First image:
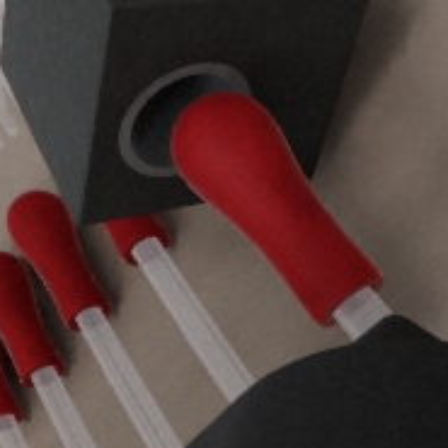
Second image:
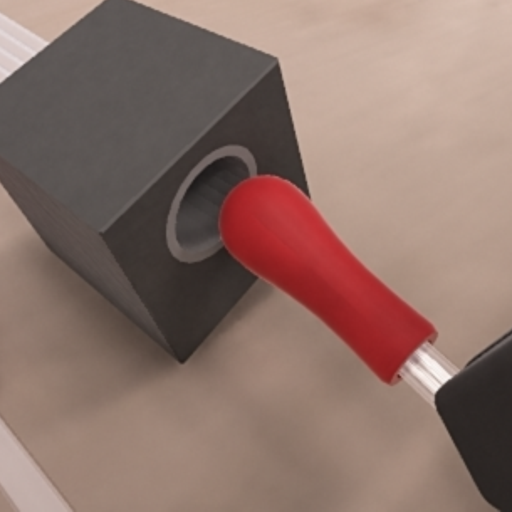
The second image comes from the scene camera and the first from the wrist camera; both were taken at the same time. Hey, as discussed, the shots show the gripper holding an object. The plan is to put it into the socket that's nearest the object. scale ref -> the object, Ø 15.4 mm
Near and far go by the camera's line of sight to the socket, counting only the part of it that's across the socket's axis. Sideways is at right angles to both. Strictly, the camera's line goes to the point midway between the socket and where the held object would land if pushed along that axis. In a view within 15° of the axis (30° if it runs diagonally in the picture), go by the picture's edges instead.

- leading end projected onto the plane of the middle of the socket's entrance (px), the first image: (192, 102)
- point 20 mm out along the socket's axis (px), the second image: (309, 263)
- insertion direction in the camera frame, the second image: [-0.69, -0.35, 0.63]
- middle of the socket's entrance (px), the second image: (214, 204)
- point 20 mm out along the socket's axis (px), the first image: (250, 211)
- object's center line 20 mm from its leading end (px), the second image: (321, 273)
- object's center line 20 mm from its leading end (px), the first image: (274, 206)
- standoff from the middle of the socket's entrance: 1.4 mm
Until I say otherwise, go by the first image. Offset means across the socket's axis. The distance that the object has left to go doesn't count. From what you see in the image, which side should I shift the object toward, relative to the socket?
The left
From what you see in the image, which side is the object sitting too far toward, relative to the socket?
The right
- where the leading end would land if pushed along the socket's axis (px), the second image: (229, 190)
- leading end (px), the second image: (235, 194)
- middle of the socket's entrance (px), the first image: (186, 122)
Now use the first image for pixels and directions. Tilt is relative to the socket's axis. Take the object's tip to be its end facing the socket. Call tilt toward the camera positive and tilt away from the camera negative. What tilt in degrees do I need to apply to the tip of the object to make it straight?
-11°
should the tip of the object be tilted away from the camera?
yes
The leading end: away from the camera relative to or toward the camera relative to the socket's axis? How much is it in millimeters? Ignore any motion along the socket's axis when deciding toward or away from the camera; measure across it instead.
toward, 2.9 mm
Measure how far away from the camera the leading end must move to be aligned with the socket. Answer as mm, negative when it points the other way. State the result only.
2.9
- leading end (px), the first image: (196, 108)
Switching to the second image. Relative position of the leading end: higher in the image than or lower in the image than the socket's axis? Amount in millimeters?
higher, 3.3 mm
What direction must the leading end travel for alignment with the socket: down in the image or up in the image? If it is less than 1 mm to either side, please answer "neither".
down
